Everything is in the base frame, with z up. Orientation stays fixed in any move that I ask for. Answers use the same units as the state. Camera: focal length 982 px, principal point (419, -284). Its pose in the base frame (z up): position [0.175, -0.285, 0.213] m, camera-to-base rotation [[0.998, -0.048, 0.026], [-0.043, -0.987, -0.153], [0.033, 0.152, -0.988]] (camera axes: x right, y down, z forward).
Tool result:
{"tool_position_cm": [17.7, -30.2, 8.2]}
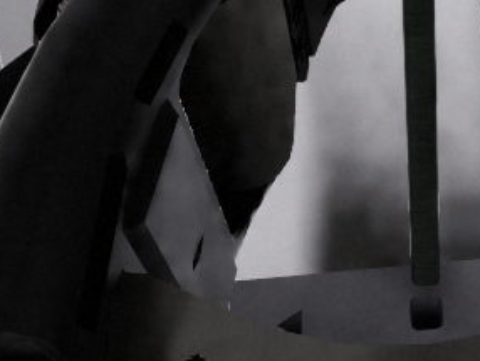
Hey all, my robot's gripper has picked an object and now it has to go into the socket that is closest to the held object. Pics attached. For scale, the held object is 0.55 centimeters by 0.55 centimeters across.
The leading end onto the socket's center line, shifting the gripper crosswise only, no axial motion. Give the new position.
[17.7, -30.5, 8.8]

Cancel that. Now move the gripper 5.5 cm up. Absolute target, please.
[17.7, -30.2, 13.7]
